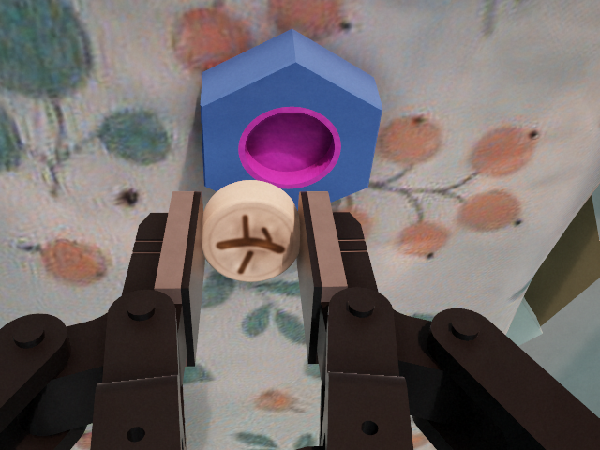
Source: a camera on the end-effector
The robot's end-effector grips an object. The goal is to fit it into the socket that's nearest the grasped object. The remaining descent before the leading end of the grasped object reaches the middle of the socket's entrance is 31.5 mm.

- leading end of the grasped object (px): (251, 221)
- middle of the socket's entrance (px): (289, 150)
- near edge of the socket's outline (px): (288, 112)
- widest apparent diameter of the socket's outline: 90 px
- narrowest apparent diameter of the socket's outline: 71 px
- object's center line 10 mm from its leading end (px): (251, 243)
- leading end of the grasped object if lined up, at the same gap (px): (296, 224)
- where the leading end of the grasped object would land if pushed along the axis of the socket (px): (249, 145)

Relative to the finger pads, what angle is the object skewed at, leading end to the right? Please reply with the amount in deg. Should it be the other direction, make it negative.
0

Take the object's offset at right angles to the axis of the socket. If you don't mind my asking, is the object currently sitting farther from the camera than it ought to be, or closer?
closer

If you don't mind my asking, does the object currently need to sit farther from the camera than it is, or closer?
farther

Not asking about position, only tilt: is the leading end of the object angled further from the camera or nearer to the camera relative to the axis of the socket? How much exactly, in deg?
12° further

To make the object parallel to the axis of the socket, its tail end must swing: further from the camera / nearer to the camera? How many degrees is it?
12° further
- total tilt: 12°
